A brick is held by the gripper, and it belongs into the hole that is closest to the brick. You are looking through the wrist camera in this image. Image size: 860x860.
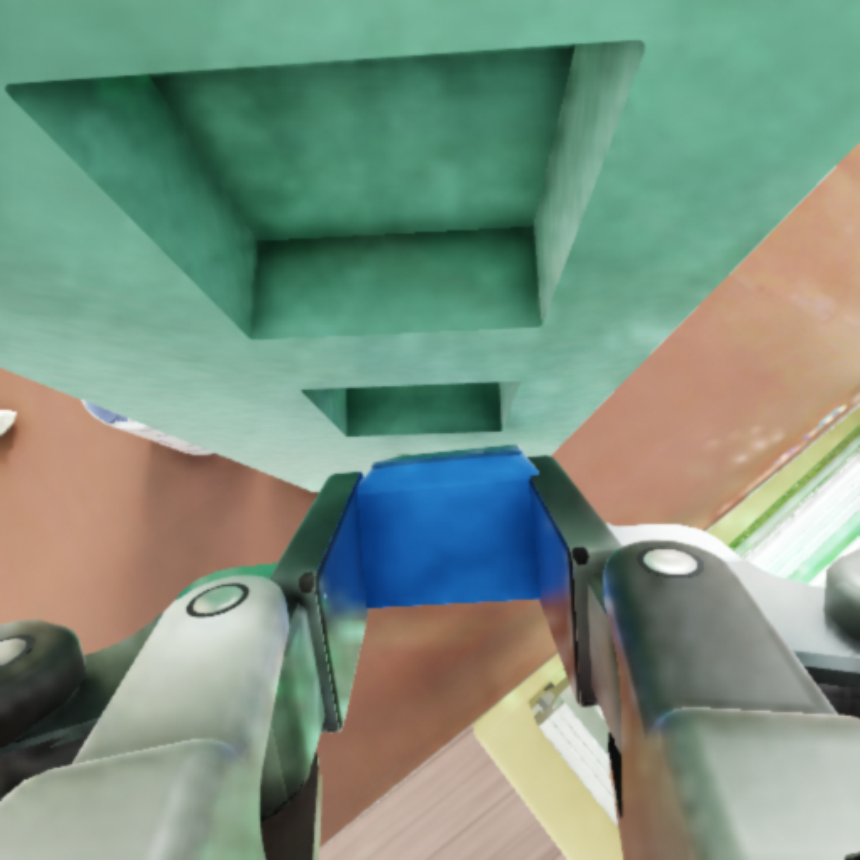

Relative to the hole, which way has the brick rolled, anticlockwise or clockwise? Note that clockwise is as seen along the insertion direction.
anticlockwise
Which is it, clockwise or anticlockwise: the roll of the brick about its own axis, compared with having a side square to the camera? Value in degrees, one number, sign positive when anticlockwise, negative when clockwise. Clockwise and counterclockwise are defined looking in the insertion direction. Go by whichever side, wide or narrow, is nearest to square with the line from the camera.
6.5
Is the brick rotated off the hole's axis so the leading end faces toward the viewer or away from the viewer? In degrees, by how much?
toward, 12.6°
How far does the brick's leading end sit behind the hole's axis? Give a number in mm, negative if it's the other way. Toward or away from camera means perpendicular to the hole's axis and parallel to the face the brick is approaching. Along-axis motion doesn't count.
-2.1
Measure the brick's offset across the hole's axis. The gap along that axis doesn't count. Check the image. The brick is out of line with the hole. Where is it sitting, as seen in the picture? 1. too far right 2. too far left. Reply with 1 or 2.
1
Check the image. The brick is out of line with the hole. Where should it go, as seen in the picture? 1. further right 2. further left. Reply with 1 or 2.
2
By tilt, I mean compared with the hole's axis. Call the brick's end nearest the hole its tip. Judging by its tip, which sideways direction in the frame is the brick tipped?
Left
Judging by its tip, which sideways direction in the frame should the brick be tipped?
Right
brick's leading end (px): [451, 452]
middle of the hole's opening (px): [417, 414]
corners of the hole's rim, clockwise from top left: [299, 389], [521, 381], [502, 431], [346, 436]
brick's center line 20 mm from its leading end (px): [462, 556]
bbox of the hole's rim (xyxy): [299, 381, 521, 436]
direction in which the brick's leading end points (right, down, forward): [-0.10, -0.99, 0.01]
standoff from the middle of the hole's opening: 8.5 mm
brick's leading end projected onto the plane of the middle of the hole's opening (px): [450, 410]
